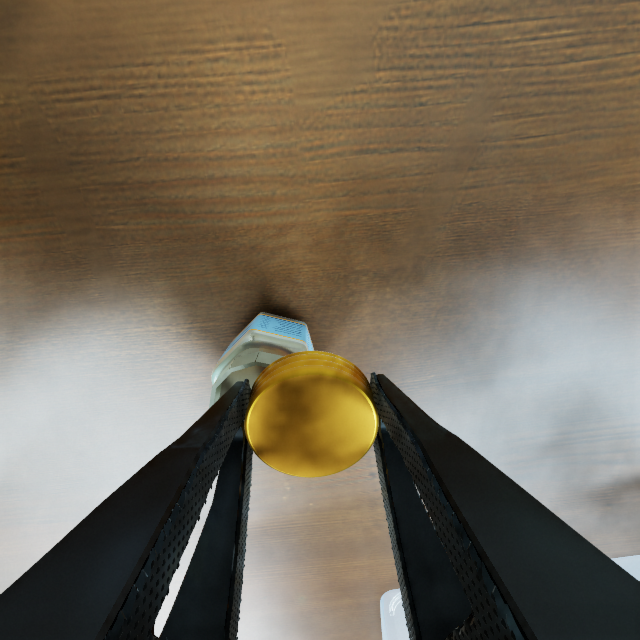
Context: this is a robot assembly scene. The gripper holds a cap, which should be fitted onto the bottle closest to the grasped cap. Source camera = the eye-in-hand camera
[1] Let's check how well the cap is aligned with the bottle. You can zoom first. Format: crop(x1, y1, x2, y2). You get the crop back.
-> crop(150, 210, 490, 550)
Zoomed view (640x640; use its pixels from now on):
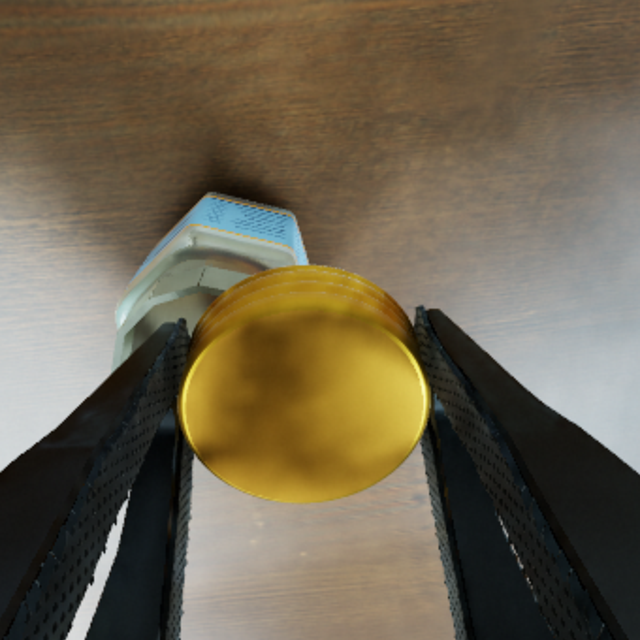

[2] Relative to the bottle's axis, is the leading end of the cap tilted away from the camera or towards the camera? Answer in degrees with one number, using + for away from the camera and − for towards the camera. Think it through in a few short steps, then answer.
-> Leading end at [304, 367]
10 mm back along its center line: [305, 407]
If it were straight, that would be at [304, 404]
The difference has a component of 2.4 px away from the camera
At about 5.29 px/mm, that's 2.4 / 5.29 = 0.5 mm
Its back end leans asin(0.5 / 10) = 3° that way, so its leading end points towards the camera
Answer: -3

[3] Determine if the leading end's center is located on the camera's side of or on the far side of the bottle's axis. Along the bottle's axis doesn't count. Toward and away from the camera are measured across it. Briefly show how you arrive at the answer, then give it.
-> Leading end at [304, 367], bottle at [207, 371]
Gap along the axis ≈ 4.3 mm
Pushed straight on, it lands at [304, 353]
Its miss has a component of 28.9 px towards the camera
Scale that way ≈ 4.66 px/mm
Offset = 28.9 / 4.66 = 6.2 mm
Answer: camera's side

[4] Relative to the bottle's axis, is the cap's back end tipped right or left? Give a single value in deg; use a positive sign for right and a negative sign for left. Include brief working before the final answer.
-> Leading end at [304, 367]
10 mm back along its center line: [305, 407]
If it were straight, that would be at [304, 404]
The difference has a component of 0.9 px right
At about 6.25 px/mm, that's 0.9 / 6.25 = 0.1 mm
Its back end leans asin(0.1 / 10) = 1° that way, so its leading end points left
Answer: 1

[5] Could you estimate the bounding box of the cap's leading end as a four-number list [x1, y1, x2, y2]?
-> [187, 263, 419, 456]

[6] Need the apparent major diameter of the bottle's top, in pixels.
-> 190

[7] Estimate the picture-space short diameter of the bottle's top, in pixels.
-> 159

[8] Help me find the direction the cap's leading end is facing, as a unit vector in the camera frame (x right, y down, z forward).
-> [-0.04, -0.35, 0.93]

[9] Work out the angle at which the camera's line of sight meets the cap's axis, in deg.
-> 37

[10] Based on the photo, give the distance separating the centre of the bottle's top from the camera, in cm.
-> 10.6 cm

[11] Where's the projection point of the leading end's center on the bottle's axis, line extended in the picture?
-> [203, 386]
